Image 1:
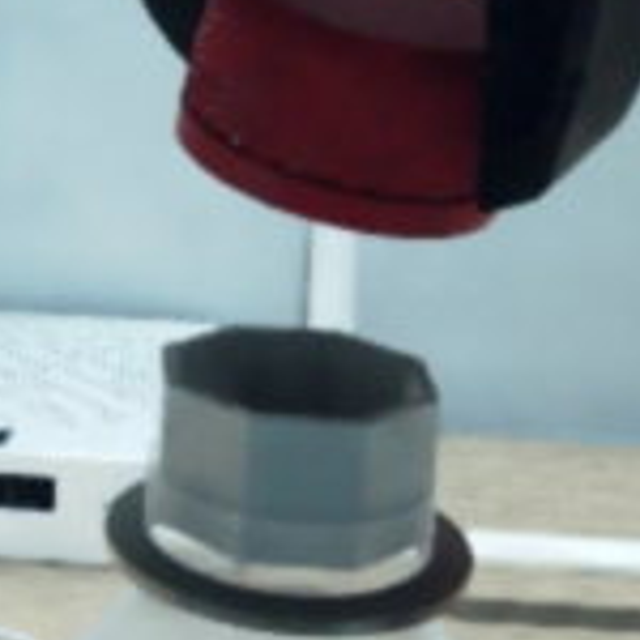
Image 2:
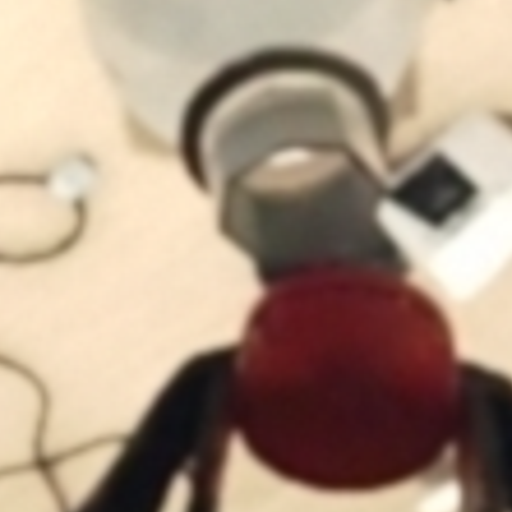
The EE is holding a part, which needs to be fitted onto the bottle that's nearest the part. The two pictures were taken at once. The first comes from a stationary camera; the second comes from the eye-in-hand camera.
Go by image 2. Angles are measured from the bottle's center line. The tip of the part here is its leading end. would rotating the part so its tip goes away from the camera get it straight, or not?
no

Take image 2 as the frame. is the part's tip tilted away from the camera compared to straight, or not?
yes

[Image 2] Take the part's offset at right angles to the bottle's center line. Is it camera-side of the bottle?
No.

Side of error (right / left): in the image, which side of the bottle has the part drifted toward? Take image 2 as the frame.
Right

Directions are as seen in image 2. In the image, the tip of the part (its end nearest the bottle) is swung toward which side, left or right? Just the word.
right

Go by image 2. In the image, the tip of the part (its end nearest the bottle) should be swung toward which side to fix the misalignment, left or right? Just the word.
left

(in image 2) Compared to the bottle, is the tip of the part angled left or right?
Right.
